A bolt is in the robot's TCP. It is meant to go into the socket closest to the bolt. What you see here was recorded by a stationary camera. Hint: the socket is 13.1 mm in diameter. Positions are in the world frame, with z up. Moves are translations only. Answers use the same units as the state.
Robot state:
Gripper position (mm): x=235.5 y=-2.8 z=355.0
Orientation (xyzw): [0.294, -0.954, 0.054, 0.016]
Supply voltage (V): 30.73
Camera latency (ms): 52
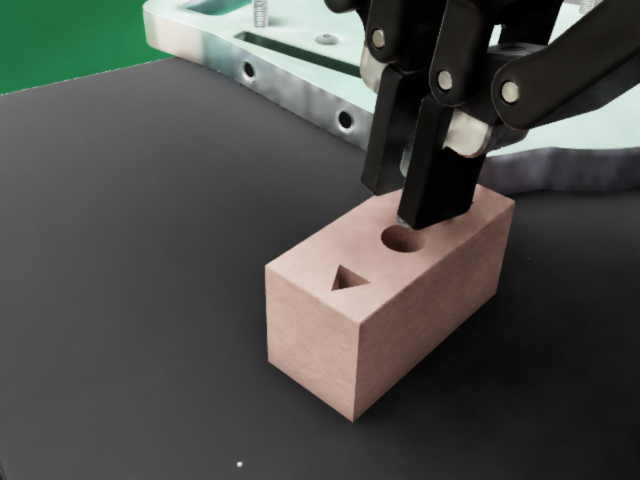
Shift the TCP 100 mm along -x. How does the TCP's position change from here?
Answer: x=-100.0 y=0.0 z=0.0

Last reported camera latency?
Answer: 52 ms
